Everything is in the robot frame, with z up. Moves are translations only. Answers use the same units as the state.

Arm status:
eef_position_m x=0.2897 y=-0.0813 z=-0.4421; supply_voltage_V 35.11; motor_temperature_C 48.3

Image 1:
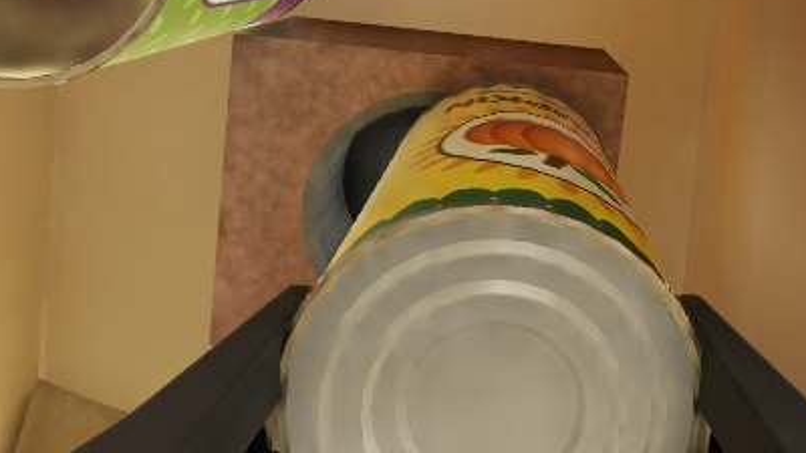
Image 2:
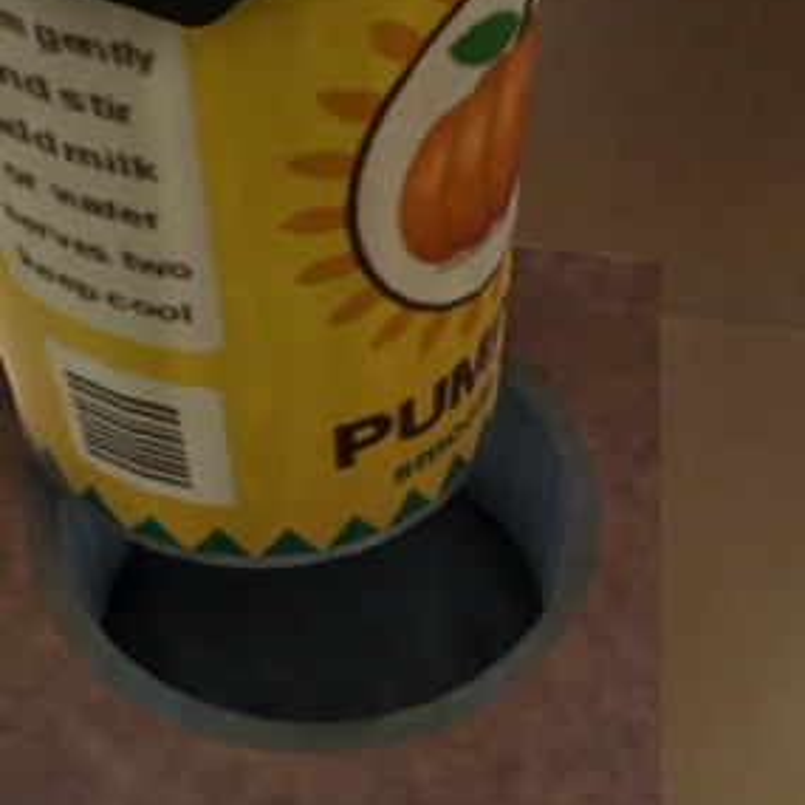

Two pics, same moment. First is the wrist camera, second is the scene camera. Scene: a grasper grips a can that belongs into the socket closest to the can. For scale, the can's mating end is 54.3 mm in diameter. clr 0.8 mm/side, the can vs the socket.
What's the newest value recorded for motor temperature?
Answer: 48.3 C
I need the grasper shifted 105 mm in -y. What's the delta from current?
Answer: x=0.0000 y=-0.1050 z=0.0000
